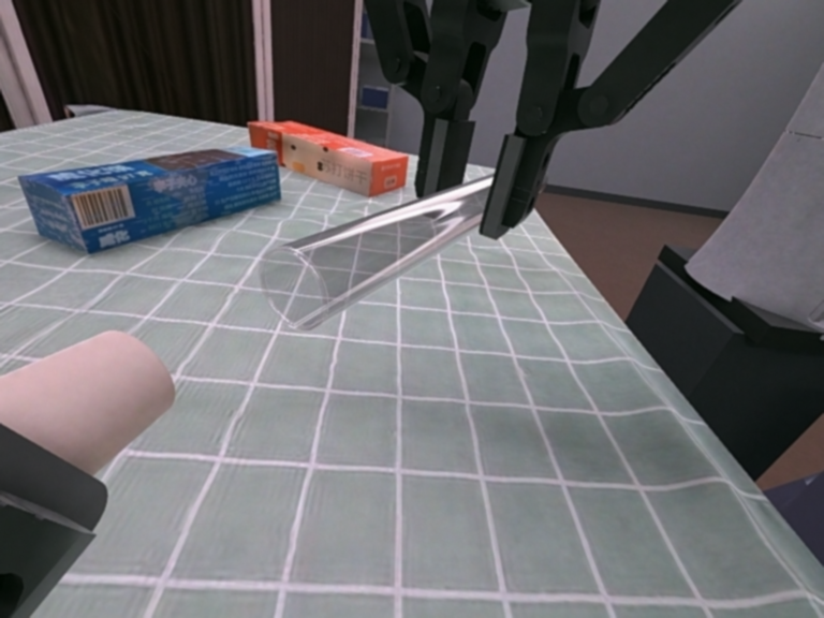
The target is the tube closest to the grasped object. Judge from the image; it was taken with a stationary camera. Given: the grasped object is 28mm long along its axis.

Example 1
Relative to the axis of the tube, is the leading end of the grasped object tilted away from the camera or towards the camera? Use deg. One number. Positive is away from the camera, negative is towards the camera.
9
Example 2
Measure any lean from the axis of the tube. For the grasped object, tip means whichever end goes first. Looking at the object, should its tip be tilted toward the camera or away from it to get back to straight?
toward
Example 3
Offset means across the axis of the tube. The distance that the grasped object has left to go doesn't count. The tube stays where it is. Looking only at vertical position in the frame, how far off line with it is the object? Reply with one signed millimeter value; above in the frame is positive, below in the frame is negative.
-1.3 mm
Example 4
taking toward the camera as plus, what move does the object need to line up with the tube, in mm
+3.1 mm
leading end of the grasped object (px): (138, 370)
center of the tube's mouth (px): (290, 291)
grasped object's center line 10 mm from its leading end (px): (74, 411)
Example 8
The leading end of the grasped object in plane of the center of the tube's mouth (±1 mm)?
no
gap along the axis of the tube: 31.2 mm
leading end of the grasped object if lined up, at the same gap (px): (141, 360)
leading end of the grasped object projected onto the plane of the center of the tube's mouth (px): (284, 300)
